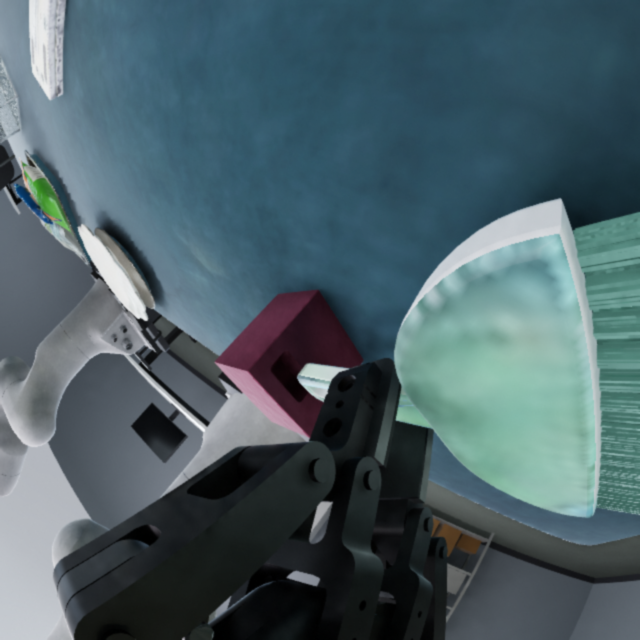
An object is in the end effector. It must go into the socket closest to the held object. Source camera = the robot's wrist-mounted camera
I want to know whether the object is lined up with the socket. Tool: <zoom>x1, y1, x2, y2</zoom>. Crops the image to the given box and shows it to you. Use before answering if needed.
<zoom>220, 230, 500, 510</zoom>
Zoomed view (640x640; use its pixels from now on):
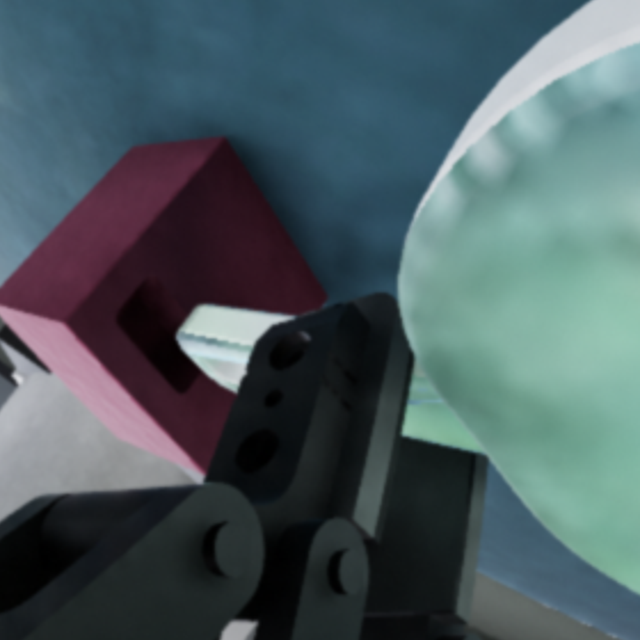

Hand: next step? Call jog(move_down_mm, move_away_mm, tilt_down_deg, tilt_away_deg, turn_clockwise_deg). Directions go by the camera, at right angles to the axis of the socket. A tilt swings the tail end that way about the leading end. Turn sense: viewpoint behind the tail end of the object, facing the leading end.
jog(-0.5, -6.5, 0, 6, 3)
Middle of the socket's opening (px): (167, 336)
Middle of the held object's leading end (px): (204, 347)
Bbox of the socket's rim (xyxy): [112, 270, 216, 397]
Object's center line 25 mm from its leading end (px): (277, 362)
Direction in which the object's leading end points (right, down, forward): [-0.59, 0.03, 0.81]
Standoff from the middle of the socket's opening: 5.2 mm
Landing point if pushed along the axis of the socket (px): (189, 343)
